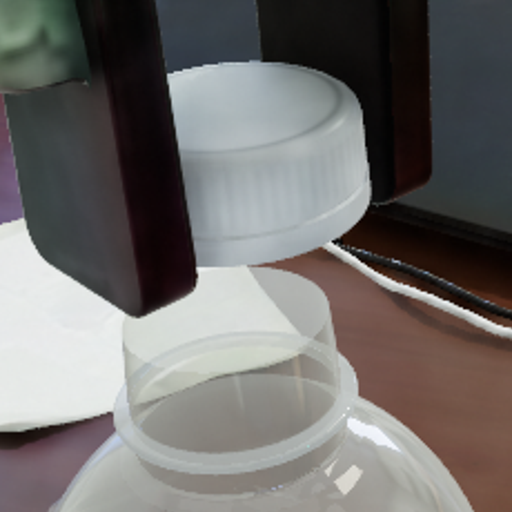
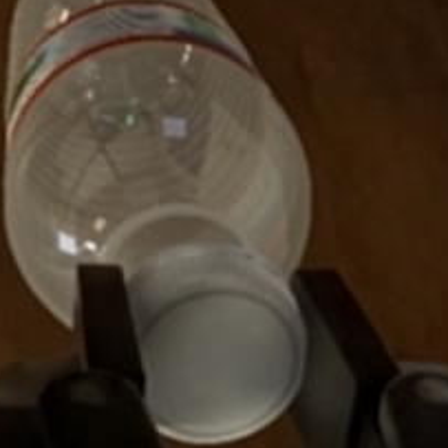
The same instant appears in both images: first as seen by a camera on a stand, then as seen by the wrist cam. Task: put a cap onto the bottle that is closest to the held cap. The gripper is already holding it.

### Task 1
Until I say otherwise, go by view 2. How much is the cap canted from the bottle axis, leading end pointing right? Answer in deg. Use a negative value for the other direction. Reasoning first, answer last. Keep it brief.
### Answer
Leading end at x=204, y=328
10 mm back along its center line: x=214, y=360
If it were straight, that would be at x=213, y=361
The difference has a component of 1.0 px right
At about 6.95 px/mm, that's 1.0 / 6.95 = 0.1 mm
Its tail end leans asin(0.1 / 10) = 1° that way, so its leading end points left
So: -1
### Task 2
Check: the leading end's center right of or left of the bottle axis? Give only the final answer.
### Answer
right
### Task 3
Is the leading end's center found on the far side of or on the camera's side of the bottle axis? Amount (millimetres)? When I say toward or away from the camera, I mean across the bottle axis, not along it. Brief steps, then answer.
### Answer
View 2: leading end at x=204, y=328, bottle at x=186, y=310
View 1: leading end at x=240, y=204, bottle at x=225, y=316
Let g be the gap along the axis, d the offset away from view 2's camera, and s the offset to the right in view 2
s ≈ 2.0 mm
In view 2 it looks 3.2 mm out along the axis: 0.48 g + 0.87 d - 0.01 s = 3.2
In view 1 it looks 12.0 mm out along the axis: 0.87 g + 0.31 d - 0.39 s = 12.0
Solving: g = 16.6 mm, d = -5.5 mm
So: camera's side, 5.5 mm
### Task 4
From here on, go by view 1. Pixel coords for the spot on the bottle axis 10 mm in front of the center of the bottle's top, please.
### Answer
x=215, y=240
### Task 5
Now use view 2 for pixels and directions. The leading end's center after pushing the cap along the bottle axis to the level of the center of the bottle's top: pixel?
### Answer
x=190, y=279
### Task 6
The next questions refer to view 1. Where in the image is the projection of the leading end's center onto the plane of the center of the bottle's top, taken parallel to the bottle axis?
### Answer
x=255, y=333
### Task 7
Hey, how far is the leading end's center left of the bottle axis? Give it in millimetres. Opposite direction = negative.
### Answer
-3.2
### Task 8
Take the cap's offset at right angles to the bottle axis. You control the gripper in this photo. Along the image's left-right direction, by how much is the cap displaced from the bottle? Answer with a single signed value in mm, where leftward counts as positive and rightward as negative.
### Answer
-3.2 mm
